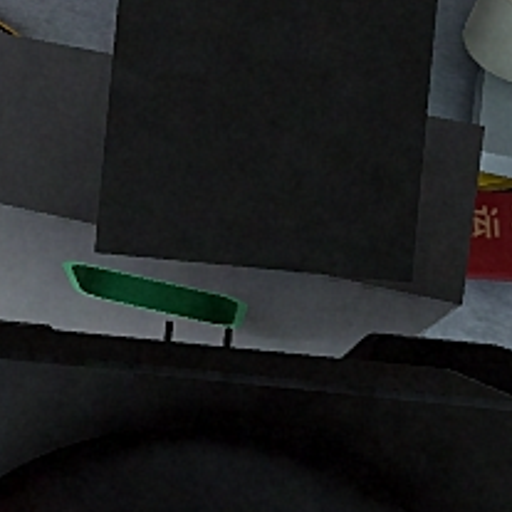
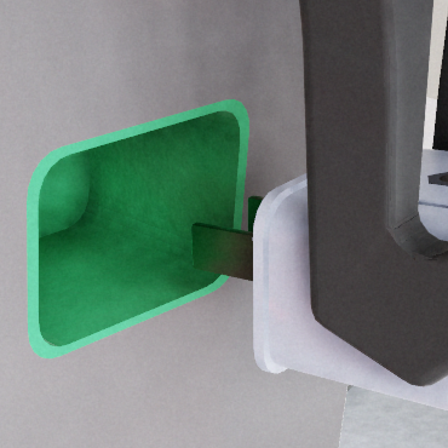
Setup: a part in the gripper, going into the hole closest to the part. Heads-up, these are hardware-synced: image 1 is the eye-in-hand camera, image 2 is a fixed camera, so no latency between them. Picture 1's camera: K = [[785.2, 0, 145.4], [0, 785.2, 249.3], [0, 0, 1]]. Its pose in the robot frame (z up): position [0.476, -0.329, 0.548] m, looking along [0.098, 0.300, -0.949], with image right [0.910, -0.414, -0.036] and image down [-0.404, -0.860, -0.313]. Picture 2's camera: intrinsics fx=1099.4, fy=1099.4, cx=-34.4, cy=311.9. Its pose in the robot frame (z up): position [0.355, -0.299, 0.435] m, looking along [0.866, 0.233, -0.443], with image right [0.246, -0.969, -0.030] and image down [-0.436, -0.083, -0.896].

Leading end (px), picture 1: (198, 328)
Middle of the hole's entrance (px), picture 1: (155, 296)
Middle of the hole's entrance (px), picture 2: (143, 226)
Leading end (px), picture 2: (222, 230)
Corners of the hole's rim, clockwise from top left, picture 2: (38, 163), (243, 103), (229, 277), (38, 356)
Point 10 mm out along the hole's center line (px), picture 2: (201, 249)
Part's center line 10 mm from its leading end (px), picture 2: (288, 243)
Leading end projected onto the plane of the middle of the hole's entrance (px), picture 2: (199, 222)
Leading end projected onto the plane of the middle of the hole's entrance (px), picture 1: (203, 310)
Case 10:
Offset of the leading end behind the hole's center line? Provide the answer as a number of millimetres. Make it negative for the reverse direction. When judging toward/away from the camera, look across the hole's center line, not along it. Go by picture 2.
11
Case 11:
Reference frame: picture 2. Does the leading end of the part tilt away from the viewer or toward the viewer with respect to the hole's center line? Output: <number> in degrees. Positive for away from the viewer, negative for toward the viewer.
-3
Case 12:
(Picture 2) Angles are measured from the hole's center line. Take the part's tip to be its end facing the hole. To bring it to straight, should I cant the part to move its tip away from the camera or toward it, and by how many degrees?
Tip away from the camera, 3°
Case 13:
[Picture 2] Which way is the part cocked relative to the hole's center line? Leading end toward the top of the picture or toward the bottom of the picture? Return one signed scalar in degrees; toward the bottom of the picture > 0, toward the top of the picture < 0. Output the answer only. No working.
8
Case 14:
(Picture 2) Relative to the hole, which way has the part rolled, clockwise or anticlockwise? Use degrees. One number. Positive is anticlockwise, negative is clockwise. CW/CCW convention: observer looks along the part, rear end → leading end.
0
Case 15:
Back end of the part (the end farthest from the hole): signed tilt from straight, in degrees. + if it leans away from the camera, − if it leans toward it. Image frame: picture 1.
-6°
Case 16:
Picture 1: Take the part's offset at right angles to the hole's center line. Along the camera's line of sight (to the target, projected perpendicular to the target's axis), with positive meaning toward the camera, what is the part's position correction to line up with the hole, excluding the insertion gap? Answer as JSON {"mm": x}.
{"mm": 2}
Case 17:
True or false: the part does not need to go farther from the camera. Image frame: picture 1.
True
